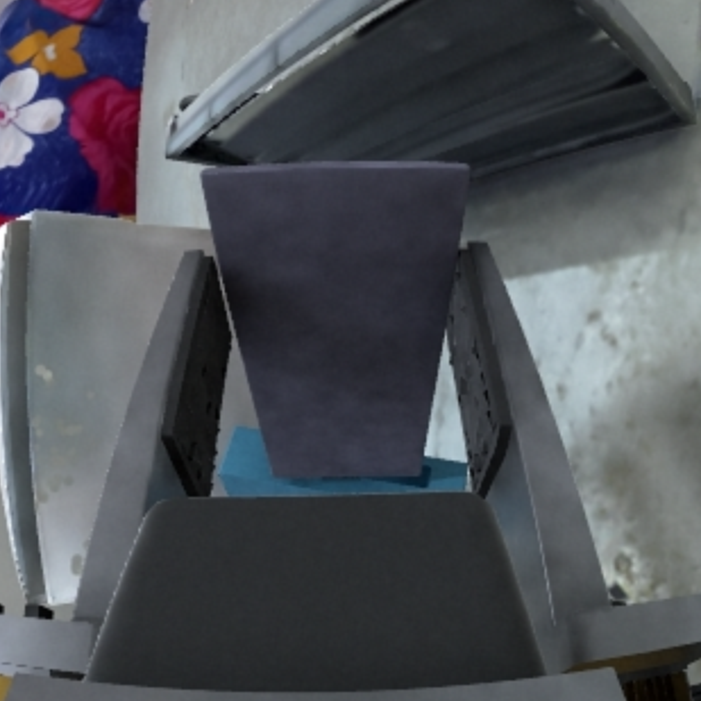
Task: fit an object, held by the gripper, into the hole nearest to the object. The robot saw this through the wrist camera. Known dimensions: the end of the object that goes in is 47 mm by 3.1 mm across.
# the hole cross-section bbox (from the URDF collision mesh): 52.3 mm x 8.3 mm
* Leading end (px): (346, 474)
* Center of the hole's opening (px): (351, 465)
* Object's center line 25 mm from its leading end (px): (344, 431)
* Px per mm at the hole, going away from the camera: 2.7
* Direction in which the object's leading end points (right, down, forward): [-0.02, 0.54, 0.84]
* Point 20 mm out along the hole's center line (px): (350, 431)
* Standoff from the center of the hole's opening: 3.1 mm
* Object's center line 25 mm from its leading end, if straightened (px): (344, 431)
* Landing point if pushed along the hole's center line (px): (346, 479)
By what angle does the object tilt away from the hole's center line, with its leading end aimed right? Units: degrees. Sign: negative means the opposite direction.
0
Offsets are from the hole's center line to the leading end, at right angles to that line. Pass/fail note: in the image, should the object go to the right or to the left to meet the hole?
To the right
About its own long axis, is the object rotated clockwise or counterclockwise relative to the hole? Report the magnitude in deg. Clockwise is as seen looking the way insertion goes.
12 degrees counterclockwise
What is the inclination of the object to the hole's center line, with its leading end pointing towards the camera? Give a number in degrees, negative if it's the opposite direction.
0
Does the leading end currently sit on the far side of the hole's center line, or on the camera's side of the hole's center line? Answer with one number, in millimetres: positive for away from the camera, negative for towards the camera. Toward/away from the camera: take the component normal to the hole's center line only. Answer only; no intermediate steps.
-5.2
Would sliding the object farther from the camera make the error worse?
No
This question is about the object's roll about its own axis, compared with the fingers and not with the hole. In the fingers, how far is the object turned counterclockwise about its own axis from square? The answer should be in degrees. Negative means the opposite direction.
-1
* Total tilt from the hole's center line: 0 degrees
